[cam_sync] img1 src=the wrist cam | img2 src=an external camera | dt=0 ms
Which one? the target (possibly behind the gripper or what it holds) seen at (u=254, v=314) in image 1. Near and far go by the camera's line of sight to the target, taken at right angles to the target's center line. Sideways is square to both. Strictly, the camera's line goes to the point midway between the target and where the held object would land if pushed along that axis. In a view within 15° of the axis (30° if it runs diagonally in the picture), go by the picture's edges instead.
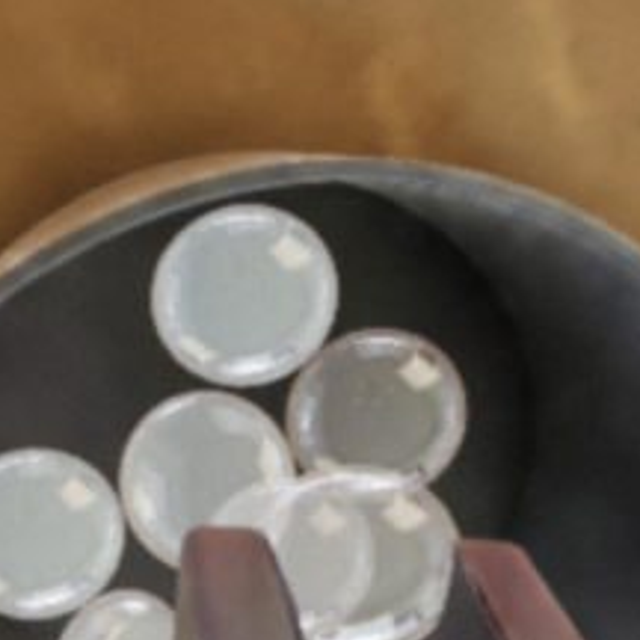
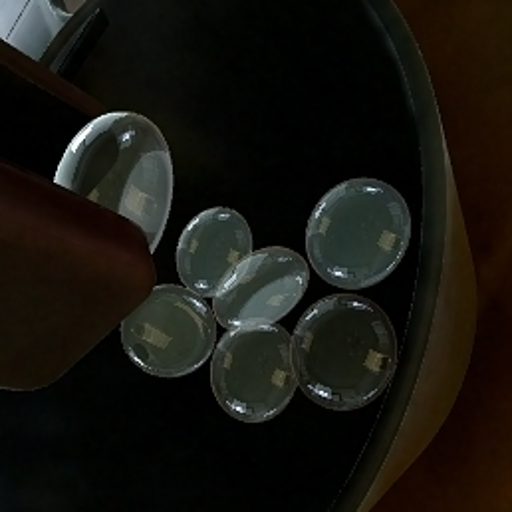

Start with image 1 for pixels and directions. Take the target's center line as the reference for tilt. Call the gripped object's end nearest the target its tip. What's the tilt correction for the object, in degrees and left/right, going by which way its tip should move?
8° left

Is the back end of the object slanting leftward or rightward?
It slants leftward.

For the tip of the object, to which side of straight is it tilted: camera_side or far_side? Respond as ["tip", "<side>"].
["tip", "camera_side"]

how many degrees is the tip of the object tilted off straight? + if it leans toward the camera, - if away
+6°

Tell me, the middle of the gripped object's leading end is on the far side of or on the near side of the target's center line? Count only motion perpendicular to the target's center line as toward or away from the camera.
Far side

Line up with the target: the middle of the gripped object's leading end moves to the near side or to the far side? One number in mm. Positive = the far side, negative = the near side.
-9.5
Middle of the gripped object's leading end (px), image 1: (343, 543)
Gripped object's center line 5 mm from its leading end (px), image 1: (350, 577)
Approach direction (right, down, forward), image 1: [-0.09, -0.36, 0.93]
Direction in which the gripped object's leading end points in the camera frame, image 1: [-0.01, -0.51, 0.86]
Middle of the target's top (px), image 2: (338, 223)
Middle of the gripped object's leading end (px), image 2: (141, 207)
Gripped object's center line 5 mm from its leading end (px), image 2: (98, 195)
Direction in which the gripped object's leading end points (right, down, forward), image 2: [0.73, 0.14, 0.67]
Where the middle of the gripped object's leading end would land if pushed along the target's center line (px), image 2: (305, 273)
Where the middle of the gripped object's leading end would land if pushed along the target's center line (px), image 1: (273, 402)

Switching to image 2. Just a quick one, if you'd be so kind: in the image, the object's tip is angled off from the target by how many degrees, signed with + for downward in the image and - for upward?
-7°

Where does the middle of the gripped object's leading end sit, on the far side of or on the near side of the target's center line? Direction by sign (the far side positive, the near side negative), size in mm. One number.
+1.6
